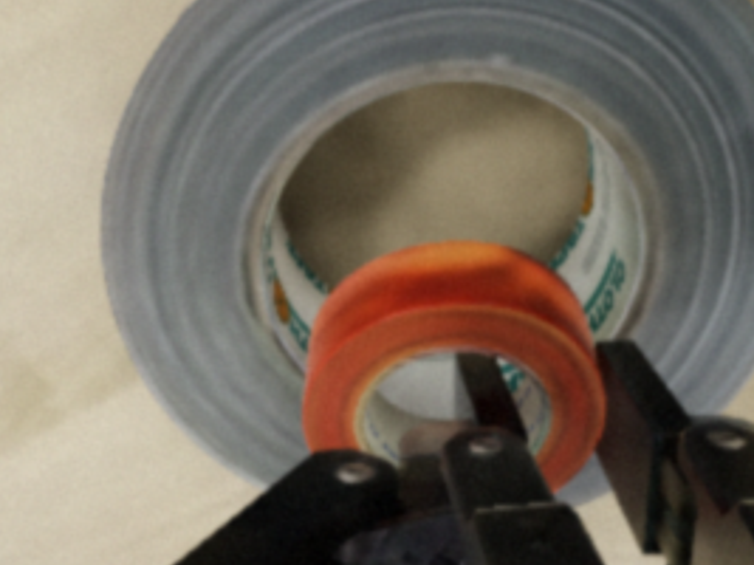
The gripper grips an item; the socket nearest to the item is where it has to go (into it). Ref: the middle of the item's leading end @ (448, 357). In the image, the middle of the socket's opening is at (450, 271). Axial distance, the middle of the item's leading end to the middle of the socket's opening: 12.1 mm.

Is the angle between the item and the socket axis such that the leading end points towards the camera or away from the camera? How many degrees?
Towards, 5°
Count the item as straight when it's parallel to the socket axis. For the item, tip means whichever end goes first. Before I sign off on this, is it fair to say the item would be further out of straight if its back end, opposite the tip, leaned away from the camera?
Yes
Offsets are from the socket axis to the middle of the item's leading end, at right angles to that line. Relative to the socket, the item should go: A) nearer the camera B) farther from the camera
A
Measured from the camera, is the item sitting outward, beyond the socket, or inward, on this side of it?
Outward
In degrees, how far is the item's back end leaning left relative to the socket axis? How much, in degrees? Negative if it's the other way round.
2
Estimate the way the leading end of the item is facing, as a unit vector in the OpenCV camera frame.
[0.00, -0.61, 0.79]
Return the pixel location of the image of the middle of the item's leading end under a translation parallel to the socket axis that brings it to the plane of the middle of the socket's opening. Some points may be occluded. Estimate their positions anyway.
(442, 324)
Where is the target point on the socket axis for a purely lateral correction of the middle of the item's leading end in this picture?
(456, 302)
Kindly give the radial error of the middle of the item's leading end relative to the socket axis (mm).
12.2 mm
